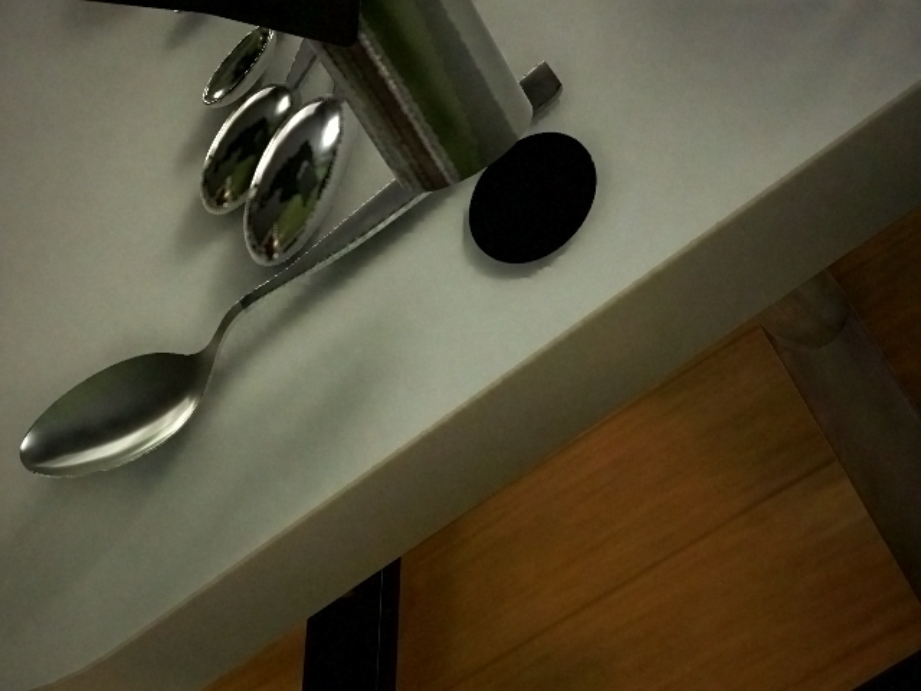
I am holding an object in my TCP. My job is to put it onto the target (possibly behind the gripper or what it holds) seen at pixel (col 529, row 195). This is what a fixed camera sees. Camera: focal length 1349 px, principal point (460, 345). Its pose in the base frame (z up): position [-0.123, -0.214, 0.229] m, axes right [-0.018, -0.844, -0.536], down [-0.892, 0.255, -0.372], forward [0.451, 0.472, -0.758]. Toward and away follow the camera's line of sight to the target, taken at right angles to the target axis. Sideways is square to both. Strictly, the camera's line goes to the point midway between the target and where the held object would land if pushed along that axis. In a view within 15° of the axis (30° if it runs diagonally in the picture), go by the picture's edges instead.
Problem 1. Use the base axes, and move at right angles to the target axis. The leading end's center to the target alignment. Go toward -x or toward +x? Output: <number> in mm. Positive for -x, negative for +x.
-2.0
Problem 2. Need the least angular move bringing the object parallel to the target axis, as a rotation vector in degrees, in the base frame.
[-1, -25, 0]
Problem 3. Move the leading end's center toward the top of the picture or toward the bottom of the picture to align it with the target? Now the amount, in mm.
Up, 1.2 mm
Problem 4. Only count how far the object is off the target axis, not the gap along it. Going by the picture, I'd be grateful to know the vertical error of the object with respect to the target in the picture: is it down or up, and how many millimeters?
Down, 1.2 mm
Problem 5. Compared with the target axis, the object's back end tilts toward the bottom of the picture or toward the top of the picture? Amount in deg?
Up, 15°
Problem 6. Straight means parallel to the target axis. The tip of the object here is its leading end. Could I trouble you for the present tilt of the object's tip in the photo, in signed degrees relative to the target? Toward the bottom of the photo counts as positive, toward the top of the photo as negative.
+15°
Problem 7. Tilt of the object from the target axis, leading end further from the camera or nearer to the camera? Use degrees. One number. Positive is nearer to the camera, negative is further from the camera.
+20
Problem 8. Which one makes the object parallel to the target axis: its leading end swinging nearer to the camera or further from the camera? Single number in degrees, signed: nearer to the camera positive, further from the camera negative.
-20
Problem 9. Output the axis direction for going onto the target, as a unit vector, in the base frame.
[0.00, 0.00, -1.00]
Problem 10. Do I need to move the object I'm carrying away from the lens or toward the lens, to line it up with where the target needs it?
I need to move it away from the lens.
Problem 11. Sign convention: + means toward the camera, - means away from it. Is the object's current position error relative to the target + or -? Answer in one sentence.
The error is +.
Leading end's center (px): (464, 143)
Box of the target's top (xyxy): [468, 131, 594, 261]
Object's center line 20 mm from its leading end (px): (417, 65)
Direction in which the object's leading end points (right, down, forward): [0.48, 0.72, 0.50]
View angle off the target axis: 42°
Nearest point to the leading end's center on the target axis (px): (464, 135)
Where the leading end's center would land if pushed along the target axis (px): (530, 203)
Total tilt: 25°
